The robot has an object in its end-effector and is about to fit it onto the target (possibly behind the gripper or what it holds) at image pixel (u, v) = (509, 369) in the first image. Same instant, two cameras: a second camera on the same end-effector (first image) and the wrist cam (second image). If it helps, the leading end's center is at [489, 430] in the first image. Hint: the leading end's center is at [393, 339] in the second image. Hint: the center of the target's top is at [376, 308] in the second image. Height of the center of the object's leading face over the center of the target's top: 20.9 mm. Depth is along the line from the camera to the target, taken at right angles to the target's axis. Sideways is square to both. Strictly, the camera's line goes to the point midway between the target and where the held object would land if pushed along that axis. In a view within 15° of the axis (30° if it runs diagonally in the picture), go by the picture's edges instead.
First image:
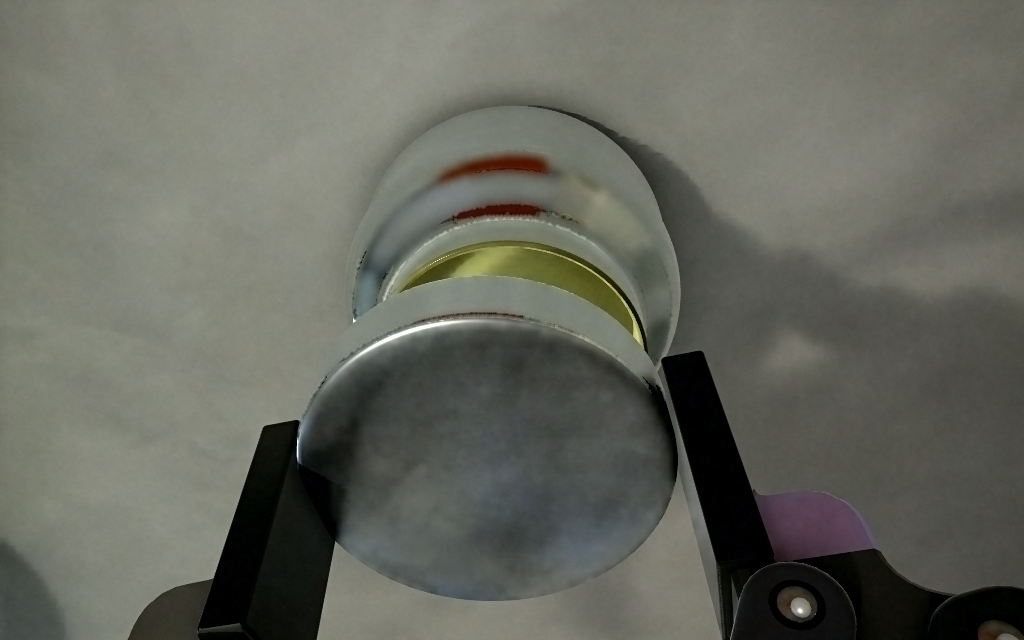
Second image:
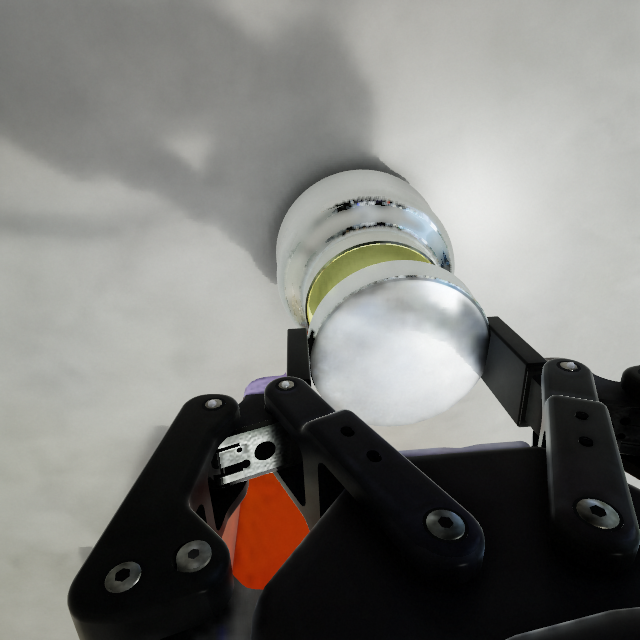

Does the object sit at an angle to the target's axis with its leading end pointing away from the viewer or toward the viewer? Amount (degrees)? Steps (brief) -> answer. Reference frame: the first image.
If it were straight, the object would be seen about 39° from end-on
It's seen about 40° from end-on
Its back end leans 40 - 39 = 1° away from the viewer, so its leading end points toward the viewer
Final answer: Toward, 1 deg
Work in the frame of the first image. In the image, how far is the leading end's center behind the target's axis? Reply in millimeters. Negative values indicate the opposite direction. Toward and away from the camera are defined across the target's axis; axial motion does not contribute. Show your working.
The first image: leading end at [489, 430], target at [509, 369]
The second image: leading end at [393, 339], target at [376, 308]
Let g be the gap along the axis, d the offset away from the first image's camera, and s the offset to the right in the first image
s ≈ -3.2 mm
In the first image it looks 11.1 mm out along the axis: 0.56 g + 0.83 d + 0.02 s = 11.1
In the second image it looks 13.0 mm out along the axis: 0.53 g - 0.7 d - 0.47 s = 13.0
Solving: g = 20.9 mm, d = -0.6 mm
Final answer: -0.6
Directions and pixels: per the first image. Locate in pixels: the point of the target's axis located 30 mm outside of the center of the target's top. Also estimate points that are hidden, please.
[505, 467]
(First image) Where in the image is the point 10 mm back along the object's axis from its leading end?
[487, 468]
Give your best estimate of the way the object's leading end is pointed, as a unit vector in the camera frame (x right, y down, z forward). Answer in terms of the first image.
[0.01, -0.51, 0.86]
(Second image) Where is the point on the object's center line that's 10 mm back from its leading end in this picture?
[399, 355]
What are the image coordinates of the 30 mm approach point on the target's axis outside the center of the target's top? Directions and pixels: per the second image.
[390, 351]
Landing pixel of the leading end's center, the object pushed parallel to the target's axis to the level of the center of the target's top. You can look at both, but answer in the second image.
[383, 310]
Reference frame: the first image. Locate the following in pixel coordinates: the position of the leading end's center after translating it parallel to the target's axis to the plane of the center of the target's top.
[494, 366]
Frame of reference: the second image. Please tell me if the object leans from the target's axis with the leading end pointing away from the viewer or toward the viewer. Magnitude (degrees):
Away, 1 deg
